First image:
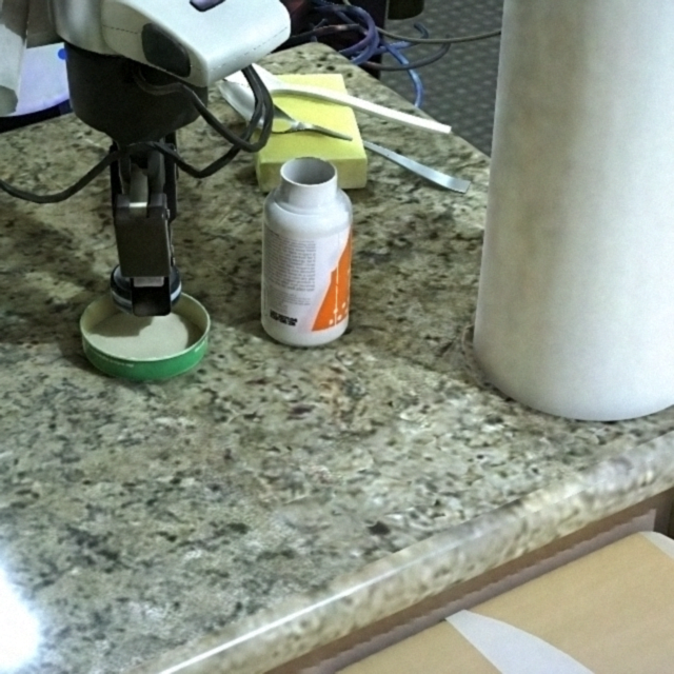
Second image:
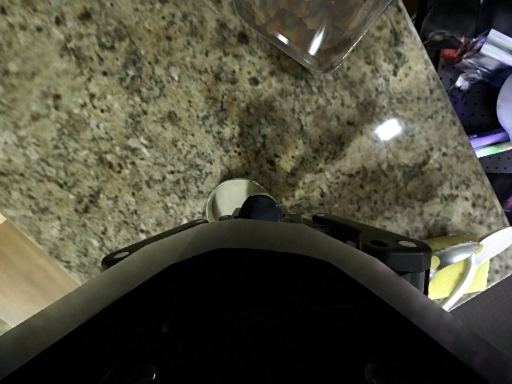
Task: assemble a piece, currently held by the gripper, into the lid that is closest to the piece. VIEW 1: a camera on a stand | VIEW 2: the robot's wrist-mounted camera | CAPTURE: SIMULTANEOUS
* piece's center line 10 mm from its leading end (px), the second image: [260, 213]
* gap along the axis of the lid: 3.7 mm
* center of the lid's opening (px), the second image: [239, 211]
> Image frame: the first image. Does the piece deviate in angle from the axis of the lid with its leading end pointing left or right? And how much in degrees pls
right, 2°
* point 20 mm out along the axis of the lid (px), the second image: [238, 217]
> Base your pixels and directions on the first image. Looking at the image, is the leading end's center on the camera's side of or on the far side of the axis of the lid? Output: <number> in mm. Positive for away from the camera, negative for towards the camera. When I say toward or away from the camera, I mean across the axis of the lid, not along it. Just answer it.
22.3
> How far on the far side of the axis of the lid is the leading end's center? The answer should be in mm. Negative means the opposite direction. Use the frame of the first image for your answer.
22.3
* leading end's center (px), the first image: [146, 294]
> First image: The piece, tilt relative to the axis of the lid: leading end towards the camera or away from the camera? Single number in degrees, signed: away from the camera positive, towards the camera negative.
4
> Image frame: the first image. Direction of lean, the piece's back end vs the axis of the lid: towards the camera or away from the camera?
towards
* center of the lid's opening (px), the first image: [145, 322]
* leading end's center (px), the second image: [260, 211]
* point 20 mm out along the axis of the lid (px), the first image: [144, 292]
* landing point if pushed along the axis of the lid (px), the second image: [260, 210]
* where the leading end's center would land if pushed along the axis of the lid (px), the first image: [146, 300]
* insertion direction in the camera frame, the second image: [-0.02, -0.16, 0.99]
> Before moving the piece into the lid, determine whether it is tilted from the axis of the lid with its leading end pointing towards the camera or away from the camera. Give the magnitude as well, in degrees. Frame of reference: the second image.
away, 1°
